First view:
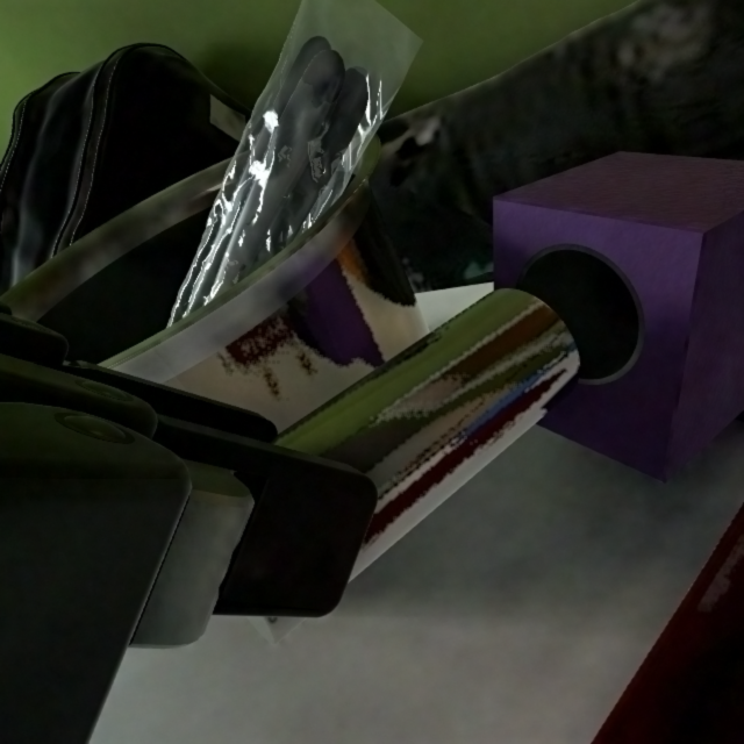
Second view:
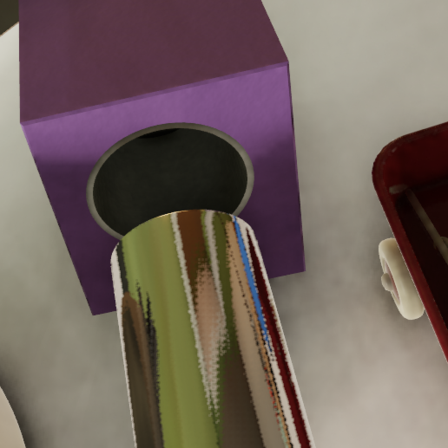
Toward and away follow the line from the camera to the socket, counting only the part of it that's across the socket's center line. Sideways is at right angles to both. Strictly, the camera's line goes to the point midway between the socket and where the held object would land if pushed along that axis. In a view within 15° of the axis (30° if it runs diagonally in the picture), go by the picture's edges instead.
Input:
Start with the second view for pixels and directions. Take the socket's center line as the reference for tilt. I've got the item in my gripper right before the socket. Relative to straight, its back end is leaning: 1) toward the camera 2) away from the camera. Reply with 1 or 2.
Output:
2
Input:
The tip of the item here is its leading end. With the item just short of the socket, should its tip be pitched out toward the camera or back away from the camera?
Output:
Back away from the camera
